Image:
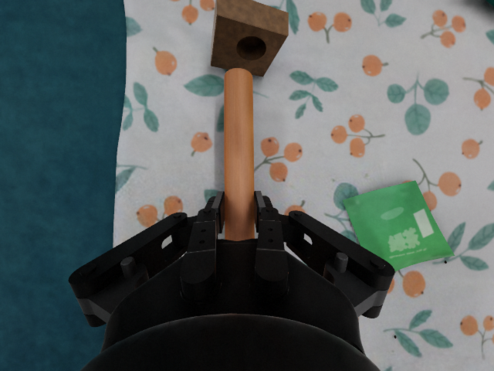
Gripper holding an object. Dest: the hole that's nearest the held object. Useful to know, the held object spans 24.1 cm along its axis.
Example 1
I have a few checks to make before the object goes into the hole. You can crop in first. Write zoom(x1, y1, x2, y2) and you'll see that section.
zoom(150, 10, 340, 200)
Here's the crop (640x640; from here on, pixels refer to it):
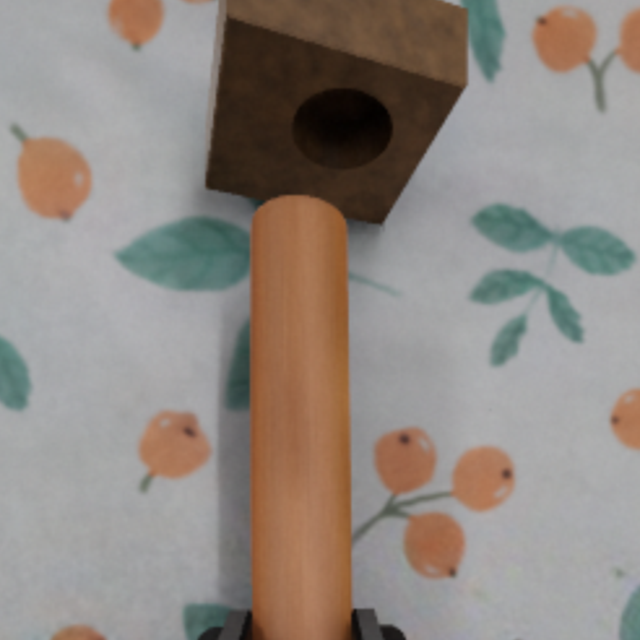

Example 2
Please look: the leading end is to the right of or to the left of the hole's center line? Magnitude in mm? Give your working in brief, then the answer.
Leading end at (299, 225), hole at (342, 131)
Gap along the axis ≈ 24.4 mm
Pushed straight in, it lands at (299, 137)
Its miss has a component of 42.7 px to the left
Scale that way ≈ 3.65 px/mm
Offset = 42.7 / 3.65 = 11.7 mm
=> 11.7 mm left

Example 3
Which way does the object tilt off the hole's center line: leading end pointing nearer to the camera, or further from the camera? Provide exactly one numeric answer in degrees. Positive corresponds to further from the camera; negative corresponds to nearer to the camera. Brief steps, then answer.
If it were straight, the object would be seen about 56° from end-on
It's seen about 57° from end-on
Its back end leans 57 - 56 = 1° further from the camera, so its leading end points nearer to the camera
=> -1

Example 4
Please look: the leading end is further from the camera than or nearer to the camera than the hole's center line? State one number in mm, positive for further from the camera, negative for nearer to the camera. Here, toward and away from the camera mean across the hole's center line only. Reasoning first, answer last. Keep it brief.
Leading end at (299, 225), hole at (342, 131)
Gap along the axis ≈ 24.4 mm
Pushed straight in, it lands at (299, 137)
Its miss has a component of 6.6 px further from the camera
Scale that way ≈ 2.99 px/mm
Offset = 6.6 / 2.99 = 2.2 mm
=> +2.2
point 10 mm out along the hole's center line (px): (342, 168)
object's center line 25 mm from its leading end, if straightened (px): (298, 315)
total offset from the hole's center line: 11.9 mm
